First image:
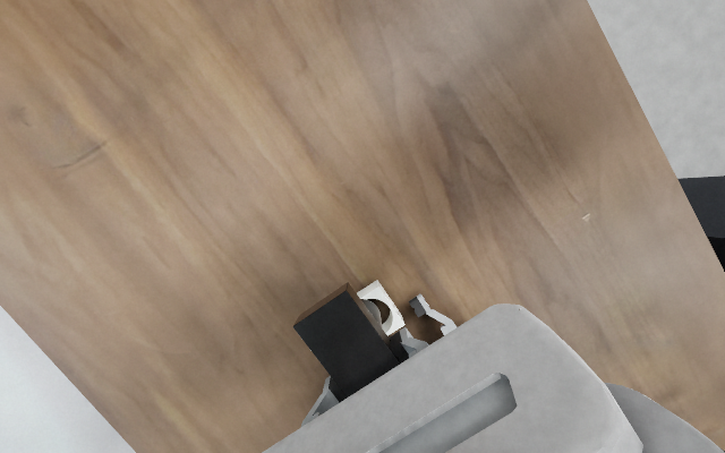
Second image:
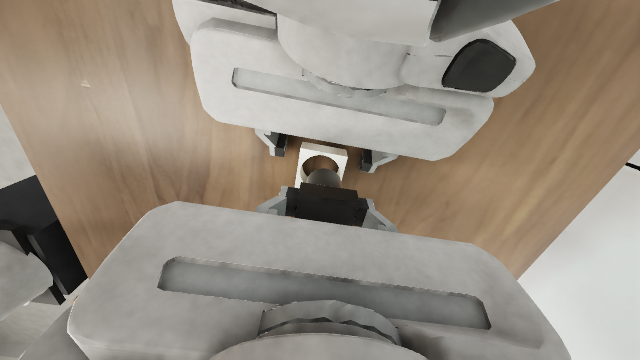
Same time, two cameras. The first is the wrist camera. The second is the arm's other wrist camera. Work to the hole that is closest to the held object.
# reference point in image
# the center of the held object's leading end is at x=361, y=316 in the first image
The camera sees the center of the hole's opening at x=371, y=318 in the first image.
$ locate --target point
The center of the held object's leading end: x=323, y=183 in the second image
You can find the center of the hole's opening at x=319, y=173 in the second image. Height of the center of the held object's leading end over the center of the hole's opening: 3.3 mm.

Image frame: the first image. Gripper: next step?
Move the held object 9.6 mm to the right and 4.5 mm further from the camera. Then slide it straight in.
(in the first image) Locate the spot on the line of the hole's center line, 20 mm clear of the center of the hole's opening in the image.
x=372, y=330
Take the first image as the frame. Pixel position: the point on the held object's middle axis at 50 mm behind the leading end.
x=361, y=348
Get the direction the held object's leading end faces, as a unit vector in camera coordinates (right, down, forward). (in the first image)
[0.01, -0.11, 0.99]
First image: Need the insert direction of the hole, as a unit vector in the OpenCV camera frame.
[-0.01, -0.12, 0.99]
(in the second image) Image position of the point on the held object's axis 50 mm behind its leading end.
x=323, y=213
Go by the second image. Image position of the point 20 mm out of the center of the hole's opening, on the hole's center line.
x=319, y=183
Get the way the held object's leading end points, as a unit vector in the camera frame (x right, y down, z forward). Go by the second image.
[0.03, -0.50, 0.86]
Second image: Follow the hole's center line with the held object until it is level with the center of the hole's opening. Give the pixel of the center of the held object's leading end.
x=323, y=181
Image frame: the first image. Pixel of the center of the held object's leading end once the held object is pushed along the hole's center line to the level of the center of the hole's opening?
x=361, y=315
